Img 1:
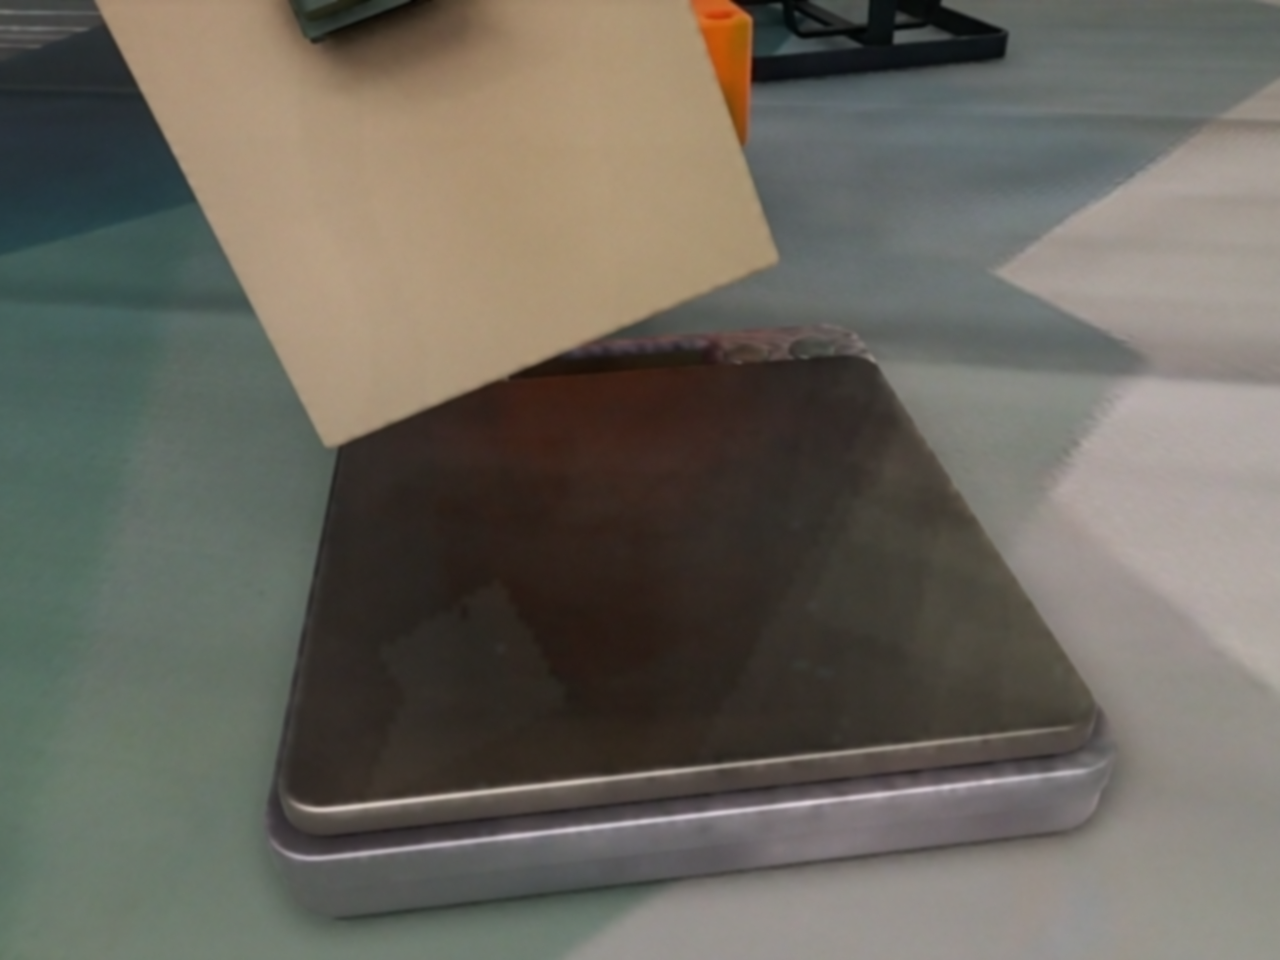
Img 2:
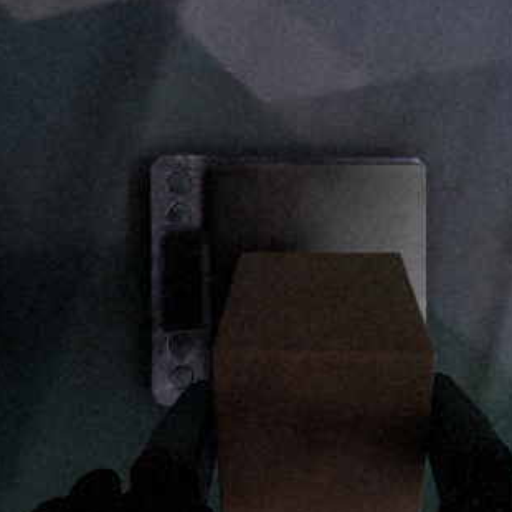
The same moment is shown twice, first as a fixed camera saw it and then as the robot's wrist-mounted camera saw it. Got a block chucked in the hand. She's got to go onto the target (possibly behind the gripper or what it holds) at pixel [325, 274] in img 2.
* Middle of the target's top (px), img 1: x=650, y=520
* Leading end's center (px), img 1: x=548, y=314
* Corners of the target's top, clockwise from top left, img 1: x=350, y=389, x=872, y=347, x=1118, y=725, x=264, y=821
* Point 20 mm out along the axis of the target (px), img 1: x=647, y=408
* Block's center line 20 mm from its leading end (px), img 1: x=492, y=183
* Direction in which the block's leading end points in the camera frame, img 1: [0.37, 0.87, 0.33]
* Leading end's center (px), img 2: x=320, y=322
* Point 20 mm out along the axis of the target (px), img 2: x=339, y=282
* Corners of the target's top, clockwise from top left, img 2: x=208, y=160, x=427, y=162, x=428, y=373, x=210, y=400
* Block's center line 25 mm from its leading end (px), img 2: x=321, y=363
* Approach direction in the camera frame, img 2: [-0.30, -0.01, 0.95]
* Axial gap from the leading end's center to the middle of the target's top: 30.6 mm
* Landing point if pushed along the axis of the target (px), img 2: x=301, y=305
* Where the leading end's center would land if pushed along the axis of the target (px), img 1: x=562, y=487
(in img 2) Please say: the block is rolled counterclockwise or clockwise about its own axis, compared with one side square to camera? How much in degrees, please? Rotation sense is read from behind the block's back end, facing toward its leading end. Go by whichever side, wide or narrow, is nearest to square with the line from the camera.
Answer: 2 degrees clockwise
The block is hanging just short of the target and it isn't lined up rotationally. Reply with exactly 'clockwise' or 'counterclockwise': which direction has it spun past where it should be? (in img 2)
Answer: counterclockwise
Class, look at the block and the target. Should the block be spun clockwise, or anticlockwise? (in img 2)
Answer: clockwise
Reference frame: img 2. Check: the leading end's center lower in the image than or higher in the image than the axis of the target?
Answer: Lower
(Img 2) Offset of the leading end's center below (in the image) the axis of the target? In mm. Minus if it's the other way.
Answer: 13.0
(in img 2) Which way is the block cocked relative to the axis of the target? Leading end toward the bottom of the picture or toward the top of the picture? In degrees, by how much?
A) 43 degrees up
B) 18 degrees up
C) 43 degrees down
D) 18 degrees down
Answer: B
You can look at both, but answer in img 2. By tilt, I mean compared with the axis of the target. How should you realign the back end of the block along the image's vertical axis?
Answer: Tilt it up
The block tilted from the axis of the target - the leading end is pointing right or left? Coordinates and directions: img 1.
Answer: Right
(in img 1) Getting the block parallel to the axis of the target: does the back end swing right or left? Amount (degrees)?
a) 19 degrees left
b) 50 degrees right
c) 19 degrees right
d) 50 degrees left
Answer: c
